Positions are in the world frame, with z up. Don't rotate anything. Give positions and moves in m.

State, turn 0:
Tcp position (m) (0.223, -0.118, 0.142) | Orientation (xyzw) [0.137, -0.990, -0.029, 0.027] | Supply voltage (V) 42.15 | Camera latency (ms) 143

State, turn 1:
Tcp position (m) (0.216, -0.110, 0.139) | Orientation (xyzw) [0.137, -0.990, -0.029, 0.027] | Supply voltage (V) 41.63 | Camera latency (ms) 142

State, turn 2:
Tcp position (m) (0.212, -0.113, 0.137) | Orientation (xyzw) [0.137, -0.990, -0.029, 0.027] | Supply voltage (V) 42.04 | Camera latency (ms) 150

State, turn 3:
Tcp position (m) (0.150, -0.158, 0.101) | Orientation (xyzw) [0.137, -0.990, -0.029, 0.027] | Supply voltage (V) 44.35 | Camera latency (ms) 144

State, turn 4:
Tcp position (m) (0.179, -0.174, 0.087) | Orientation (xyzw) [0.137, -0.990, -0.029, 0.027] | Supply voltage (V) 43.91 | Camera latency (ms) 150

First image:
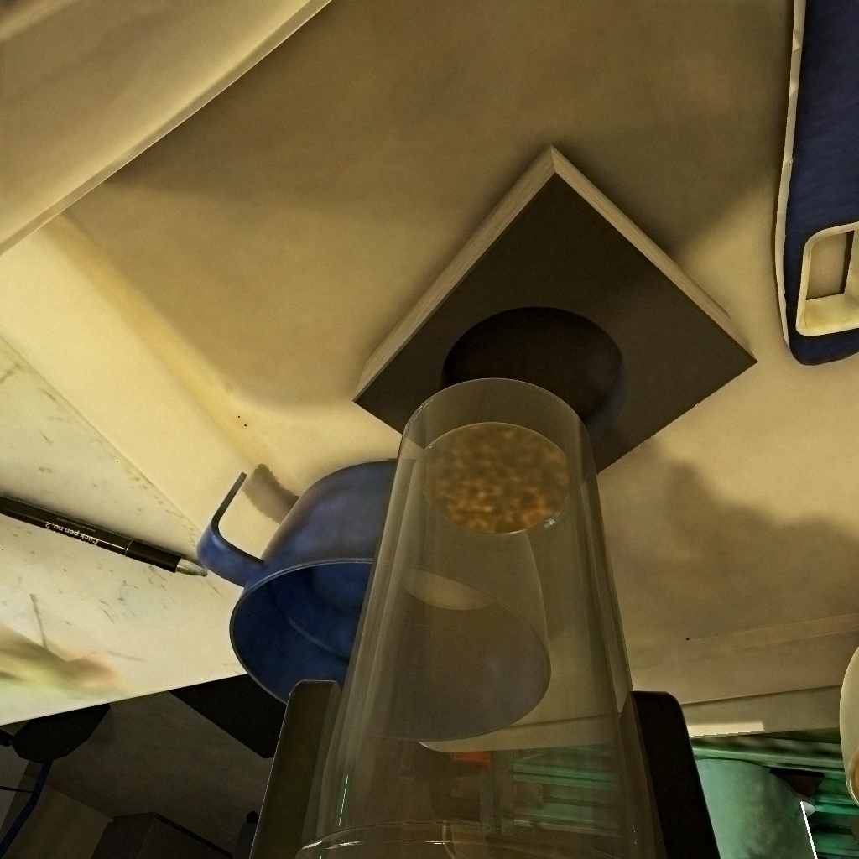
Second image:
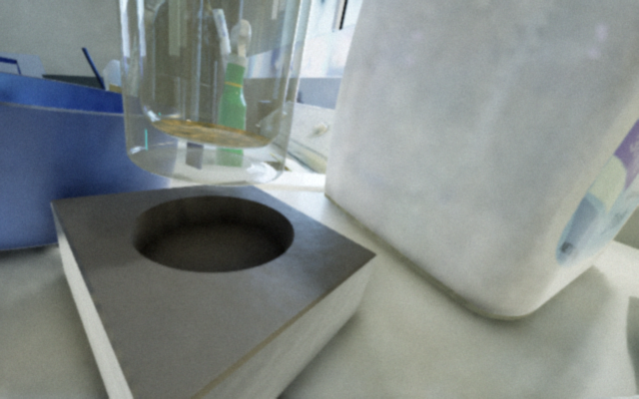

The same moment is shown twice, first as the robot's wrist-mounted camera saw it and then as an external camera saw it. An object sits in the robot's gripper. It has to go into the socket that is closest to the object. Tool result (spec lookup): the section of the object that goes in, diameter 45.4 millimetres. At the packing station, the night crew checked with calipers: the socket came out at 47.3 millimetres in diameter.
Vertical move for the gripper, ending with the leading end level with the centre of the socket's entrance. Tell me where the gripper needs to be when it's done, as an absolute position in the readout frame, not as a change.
(0.179, -0.174, 0.070)
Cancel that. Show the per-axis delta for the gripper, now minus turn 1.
(-0.037, -0.064, -0.052)
